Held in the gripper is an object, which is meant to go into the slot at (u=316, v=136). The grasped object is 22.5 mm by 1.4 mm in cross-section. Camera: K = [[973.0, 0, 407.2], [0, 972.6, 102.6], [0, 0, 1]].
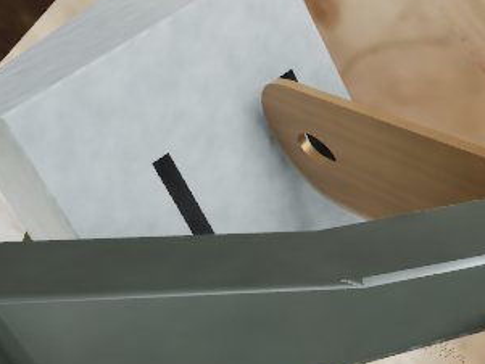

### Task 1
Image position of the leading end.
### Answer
(273, 127)

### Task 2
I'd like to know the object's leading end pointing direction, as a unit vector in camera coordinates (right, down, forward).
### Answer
[-0.63, -0.21, 0.75]

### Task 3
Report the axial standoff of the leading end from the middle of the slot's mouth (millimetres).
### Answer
2.4 mm

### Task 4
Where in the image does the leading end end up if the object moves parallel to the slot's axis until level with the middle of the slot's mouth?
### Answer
(265, 126)

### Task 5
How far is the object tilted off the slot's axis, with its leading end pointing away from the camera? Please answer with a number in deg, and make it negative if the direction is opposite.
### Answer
-3

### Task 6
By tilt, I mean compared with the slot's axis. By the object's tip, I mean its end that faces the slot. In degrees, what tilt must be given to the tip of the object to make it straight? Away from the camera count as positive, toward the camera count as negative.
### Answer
+3°

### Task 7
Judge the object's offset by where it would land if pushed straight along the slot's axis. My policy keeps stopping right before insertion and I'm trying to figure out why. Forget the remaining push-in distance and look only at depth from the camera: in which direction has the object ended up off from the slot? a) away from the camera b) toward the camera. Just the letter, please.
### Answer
b

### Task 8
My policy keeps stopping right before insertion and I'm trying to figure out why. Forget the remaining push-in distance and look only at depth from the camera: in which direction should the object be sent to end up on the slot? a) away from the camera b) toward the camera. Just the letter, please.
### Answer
a

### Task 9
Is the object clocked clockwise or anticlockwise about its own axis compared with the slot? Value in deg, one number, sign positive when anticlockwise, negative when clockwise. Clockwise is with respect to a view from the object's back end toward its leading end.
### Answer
+1
